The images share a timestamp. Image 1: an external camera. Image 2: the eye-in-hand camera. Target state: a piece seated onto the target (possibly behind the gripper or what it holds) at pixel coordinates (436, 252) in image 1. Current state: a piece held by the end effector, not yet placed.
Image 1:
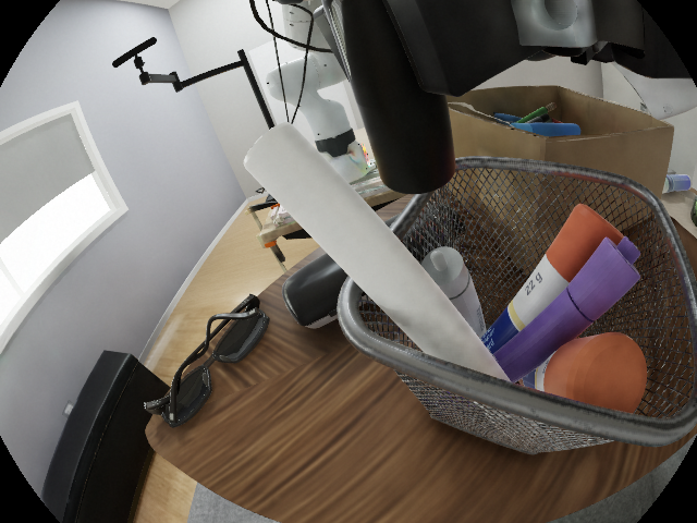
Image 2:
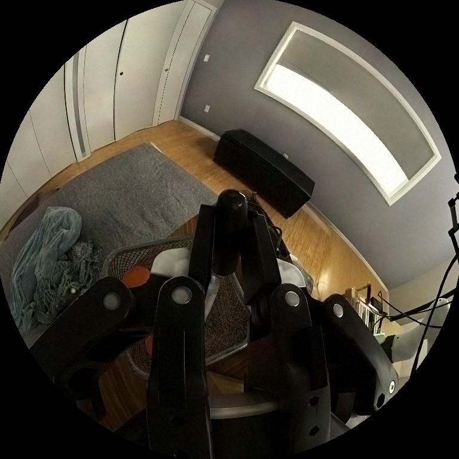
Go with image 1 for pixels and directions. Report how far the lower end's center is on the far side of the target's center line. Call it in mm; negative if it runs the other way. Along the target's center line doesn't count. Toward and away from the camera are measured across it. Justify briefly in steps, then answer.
Image 1: lower end at [417, 168], target at [436, 252]
Image 2: lower end at [223, 263], target at [213, 277]
Let g be the gap along the axis, d the offset away from image 1's camera, and s the offset to the right in image 1
s ≈ -1.9 mm
In image 1 it looks 20.5 mm out along the axis: 0.76 g + 0.65 d + 0.01 s = 20.5
In image 2 it looks -1.2 mm across the axis (right is positive): 1.0 d - 0.06 s = -1.2
Solving: g = 28.1 mm, d = -1.3 mm
Final answer: -1.3
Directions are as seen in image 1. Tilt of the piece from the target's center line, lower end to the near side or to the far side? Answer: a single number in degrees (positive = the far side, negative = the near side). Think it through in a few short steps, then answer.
If it were straight, the piece would be seen about 68° from end-on
It's seen about 52° from end-on
Its rear end leans 68 - 52 = 16° to the near side, so its lower end points to the far side
Final answer: 16
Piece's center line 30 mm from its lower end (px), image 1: [386, 45]
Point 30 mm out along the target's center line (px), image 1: [423, 157]
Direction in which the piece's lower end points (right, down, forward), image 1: [0.32, 0.53, 0.79]
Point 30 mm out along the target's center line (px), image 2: [223, 265]
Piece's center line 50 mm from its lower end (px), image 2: [232, 198]
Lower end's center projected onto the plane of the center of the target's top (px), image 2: [213, 275]
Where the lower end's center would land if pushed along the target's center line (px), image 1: [430, 256]
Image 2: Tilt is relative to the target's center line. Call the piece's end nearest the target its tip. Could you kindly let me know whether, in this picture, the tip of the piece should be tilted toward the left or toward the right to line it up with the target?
The tip should be tilted toward the left.
